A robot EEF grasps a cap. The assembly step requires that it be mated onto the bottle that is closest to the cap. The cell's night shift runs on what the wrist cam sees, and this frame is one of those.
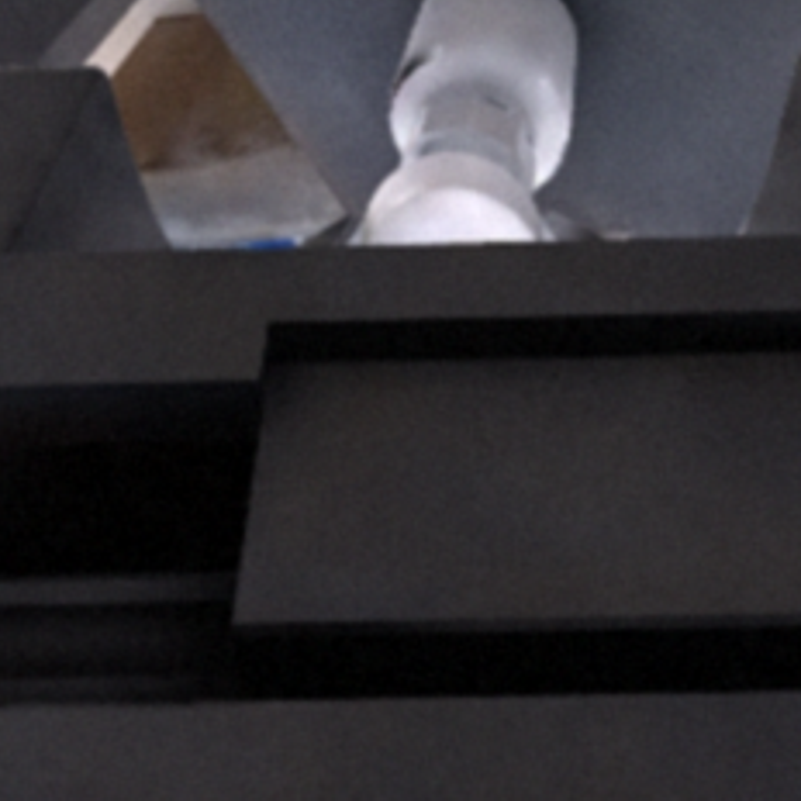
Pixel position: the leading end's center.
[452, 235]
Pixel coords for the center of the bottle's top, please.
[465, 182]
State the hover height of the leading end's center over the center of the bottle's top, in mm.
12 mm
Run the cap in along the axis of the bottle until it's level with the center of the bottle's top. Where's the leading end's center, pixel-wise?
[463, 179]
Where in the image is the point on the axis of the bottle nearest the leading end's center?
[454, 238]
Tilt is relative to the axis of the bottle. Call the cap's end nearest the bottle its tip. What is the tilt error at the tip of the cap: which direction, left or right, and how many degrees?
Left, 7°
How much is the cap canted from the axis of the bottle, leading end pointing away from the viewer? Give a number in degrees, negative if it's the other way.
+14
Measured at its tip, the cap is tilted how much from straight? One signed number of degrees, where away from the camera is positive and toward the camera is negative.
+14°
